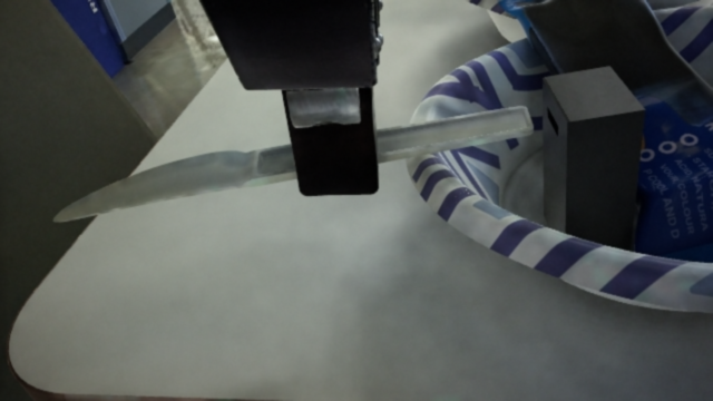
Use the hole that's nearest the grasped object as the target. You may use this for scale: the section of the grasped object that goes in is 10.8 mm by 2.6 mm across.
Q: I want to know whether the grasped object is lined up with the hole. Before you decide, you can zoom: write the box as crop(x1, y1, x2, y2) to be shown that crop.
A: crop(380, 20, 580, 220)
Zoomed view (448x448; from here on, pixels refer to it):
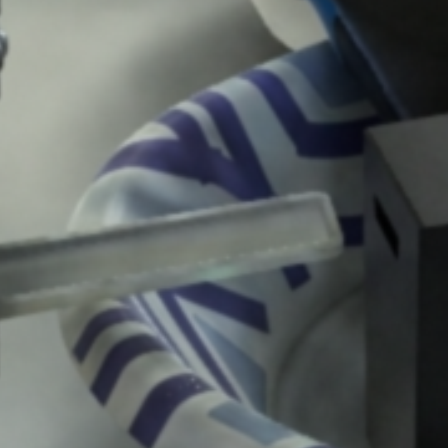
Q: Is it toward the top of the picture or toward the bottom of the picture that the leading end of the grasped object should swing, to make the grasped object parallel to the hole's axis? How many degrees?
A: down, 1 deg
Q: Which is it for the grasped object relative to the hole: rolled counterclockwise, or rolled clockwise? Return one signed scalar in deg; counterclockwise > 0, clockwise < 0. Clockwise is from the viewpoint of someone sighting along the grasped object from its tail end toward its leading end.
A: -12
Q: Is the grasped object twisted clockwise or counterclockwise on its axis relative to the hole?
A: clockwise
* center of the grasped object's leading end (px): x=336, y=223
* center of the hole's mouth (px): x=386, y=226
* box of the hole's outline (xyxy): [374, 195, 399, 259]
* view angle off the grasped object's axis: 81 deg
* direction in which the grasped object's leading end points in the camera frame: [0.97, -0.17, -0.15]
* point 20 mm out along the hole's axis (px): x=219, y=253
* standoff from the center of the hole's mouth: 5.9 mm
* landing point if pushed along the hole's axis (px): x=386, y=214
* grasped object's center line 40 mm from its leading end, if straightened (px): x=8, y=276
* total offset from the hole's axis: 1.6 mm
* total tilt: 2 deg
